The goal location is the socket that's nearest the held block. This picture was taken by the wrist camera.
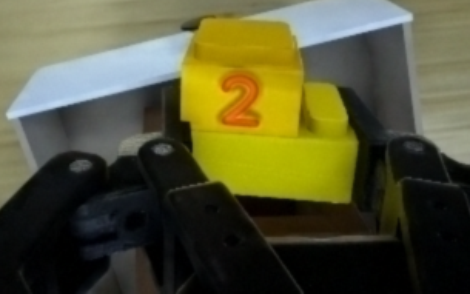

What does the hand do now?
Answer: Twist the held block 10° counterclockwise, as seen from its tail end. Move the held block 6.2 mm left and 18.6 mm to the far side. Then slide it straight in.
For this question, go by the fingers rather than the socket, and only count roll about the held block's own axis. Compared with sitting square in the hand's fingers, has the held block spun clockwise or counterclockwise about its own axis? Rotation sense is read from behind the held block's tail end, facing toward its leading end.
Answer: clockwise
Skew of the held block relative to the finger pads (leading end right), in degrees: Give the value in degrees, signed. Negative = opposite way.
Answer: -1
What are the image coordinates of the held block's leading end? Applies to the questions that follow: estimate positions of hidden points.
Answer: [262, 167]
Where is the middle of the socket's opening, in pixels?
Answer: [242, 187]
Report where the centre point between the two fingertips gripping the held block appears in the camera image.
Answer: [256, 111]
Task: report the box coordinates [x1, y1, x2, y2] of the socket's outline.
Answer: [170, 161, 326, 218]
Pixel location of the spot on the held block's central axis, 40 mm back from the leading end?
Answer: [272, 43]
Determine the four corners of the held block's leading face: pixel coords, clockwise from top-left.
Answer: [191, 137], [334, 147], [351, 204], [178, 190]
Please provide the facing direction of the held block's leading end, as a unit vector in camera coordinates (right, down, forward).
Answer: [-0.03, 0.95, 0.31]
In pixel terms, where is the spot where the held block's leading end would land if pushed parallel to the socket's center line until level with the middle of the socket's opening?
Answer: [258, 221]
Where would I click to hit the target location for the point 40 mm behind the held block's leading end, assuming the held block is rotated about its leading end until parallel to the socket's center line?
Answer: [271, 42]
